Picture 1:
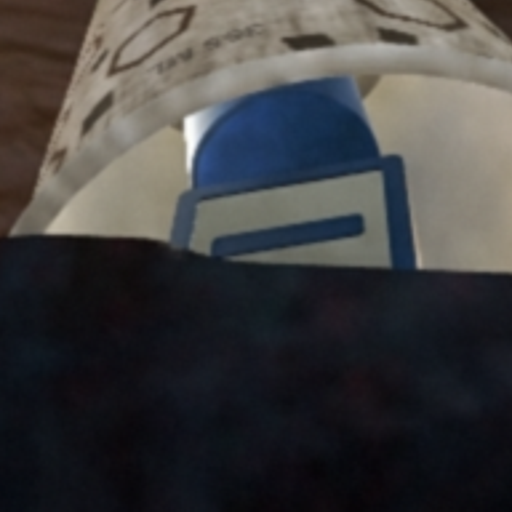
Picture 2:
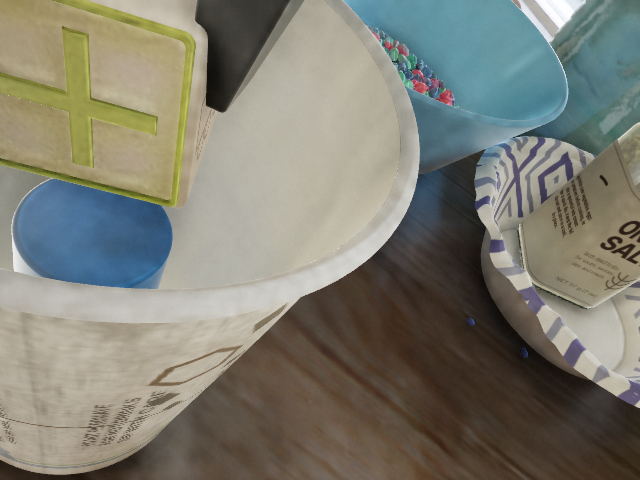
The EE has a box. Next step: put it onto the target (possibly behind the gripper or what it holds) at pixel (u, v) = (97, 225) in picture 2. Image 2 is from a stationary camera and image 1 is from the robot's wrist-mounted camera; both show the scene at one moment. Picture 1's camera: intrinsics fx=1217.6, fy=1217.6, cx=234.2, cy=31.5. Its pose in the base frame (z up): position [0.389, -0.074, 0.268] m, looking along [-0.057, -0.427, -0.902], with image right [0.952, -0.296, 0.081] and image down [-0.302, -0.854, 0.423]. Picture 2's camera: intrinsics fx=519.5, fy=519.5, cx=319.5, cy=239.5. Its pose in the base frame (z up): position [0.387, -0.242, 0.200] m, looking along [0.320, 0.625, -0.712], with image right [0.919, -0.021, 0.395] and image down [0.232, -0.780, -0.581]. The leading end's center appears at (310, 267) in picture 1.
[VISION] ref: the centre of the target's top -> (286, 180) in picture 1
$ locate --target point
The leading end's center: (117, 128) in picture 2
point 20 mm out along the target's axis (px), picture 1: (303, 257)
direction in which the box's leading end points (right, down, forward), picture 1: [0.02, -0.44, 0.90]
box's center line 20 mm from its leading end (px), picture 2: (120, 16)
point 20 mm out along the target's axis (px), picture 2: (107, 154)
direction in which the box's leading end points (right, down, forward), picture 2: [-0.30, 0.62, 0.73]
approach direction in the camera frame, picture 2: [-0.39, 0.58, 0.71]
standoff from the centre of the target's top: 24.9 mm
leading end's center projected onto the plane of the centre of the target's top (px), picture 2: (103, 219)
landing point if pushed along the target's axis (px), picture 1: (287, 169)

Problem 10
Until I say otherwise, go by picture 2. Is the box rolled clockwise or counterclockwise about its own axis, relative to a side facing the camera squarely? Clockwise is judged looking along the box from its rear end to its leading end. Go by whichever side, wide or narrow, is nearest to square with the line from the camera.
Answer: clockwise

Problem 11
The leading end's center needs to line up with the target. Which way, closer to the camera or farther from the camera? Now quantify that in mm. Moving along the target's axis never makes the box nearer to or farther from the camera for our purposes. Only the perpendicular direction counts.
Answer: closer, 1.7 mm

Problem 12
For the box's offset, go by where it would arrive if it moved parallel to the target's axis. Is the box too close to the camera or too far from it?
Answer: Too far

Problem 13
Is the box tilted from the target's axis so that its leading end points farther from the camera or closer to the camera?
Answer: closer

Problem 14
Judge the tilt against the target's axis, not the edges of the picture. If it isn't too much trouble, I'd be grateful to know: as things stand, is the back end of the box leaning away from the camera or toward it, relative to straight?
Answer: Away
